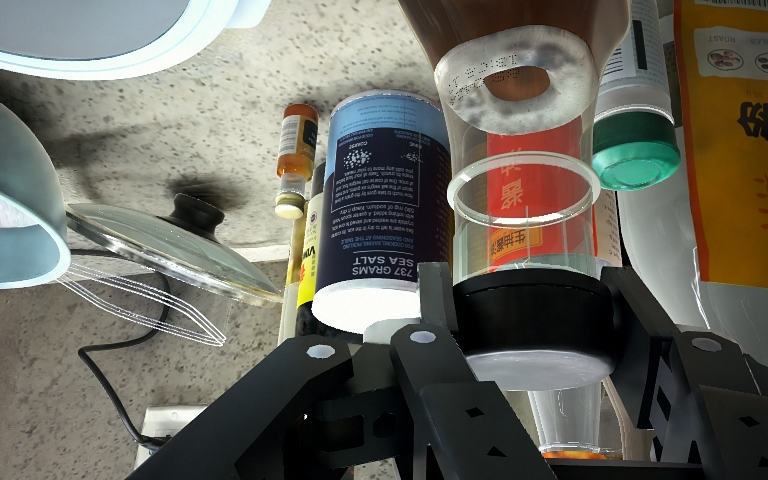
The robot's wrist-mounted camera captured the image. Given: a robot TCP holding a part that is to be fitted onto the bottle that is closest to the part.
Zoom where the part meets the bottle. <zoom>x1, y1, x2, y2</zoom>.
<zoom>400, 190, 680, 470</zoom>
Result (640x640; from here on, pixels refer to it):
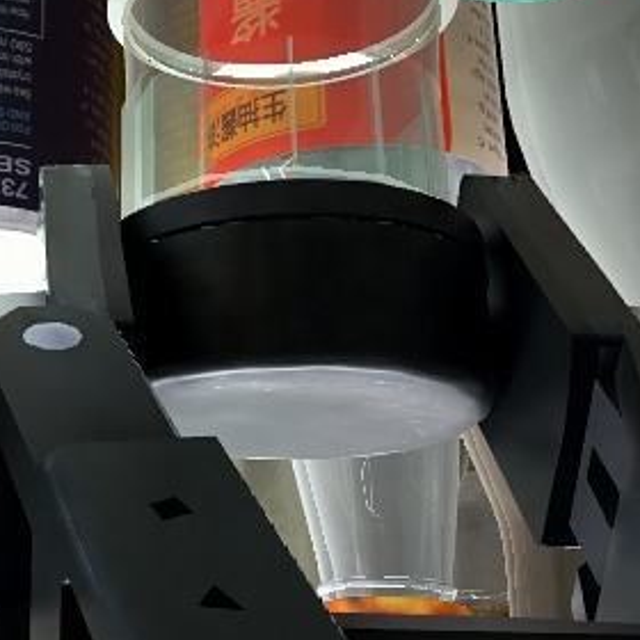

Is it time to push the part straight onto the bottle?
Yes. It's lined up and straight, so push it straight on.
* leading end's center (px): (286, 249)
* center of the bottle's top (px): (284, 231)
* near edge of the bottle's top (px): (281, 165)
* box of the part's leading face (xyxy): [97, 173, 482, 310]
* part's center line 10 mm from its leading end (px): (291, 340)
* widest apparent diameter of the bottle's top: 330 px
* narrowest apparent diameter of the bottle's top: 118 px
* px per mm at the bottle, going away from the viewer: 3.4
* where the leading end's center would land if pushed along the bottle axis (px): (285, 230)
